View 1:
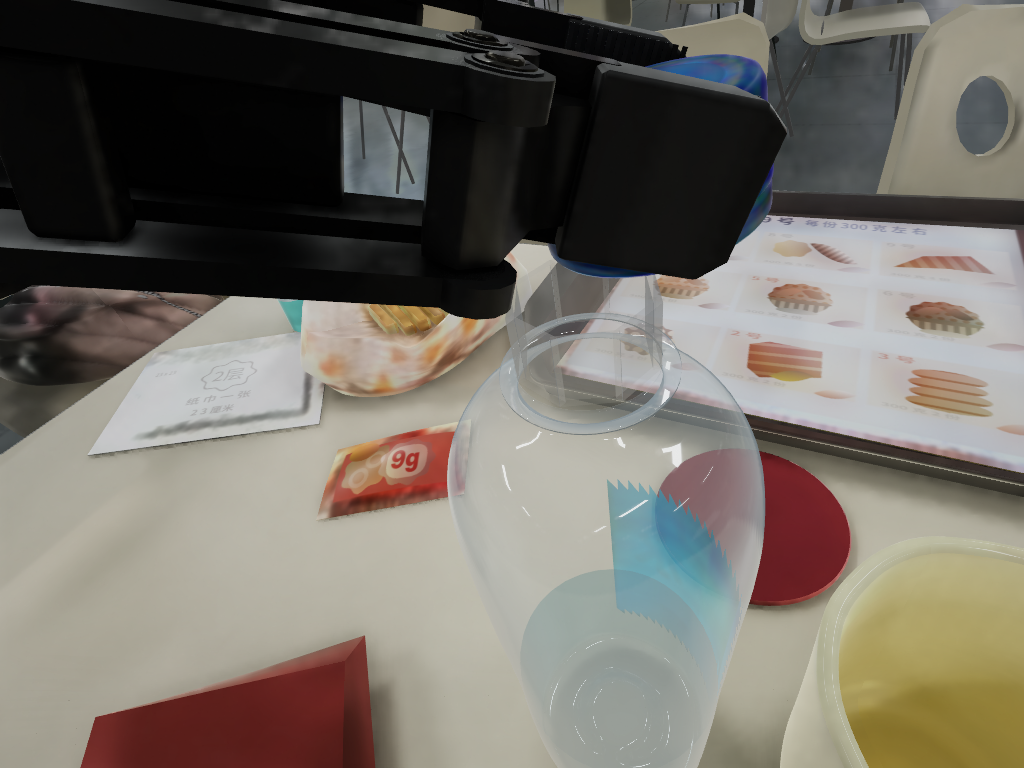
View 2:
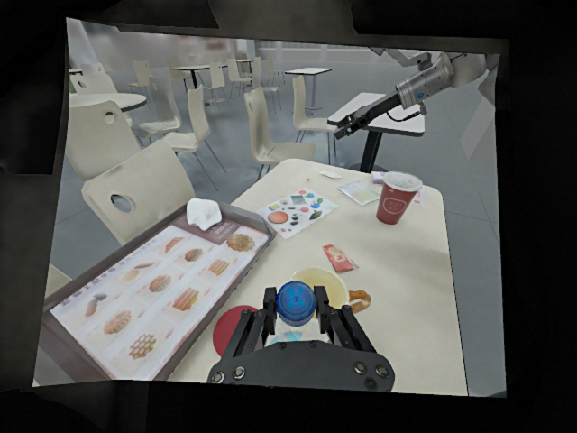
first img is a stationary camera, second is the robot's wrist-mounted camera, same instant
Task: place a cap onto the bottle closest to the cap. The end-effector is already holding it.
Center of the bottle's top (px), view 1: (580, 293)
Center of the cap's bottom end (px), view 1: (653, 220)
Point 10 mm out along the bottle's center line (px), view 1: (575, 236)
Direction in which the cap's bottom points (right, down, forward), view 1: [0.31, 0.74, 0.60]
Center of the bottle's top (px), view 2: (295, 326)
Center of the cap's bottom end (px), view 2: (295, 306)
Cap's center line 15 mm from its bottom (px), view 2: (295, 299)
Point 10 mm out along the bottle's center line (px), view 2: (296, 321)
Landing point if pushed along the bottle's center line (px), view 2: (295, 312)
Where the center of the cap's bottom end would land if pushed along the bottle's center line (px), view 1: (652, 284)
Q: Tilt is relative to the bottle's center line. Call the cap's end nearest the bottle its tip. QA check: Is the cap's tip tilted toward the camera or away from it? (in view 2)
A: The tip is tilted 8.7° away from the camera.
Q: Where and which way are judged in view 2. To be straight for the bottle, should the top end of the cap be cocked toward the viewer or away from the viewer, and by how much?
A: Away from the viewer, 8.7°
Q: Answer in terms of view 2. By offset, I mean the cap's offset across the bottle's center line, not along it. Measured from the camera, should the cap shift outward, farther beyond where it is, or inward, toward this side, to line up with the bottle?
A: Inward
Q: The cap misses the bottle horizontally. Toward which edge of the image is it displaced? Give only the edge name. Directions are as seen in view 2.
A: left
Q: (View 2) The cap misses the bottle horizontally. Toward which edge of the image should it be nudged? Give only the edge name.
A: right
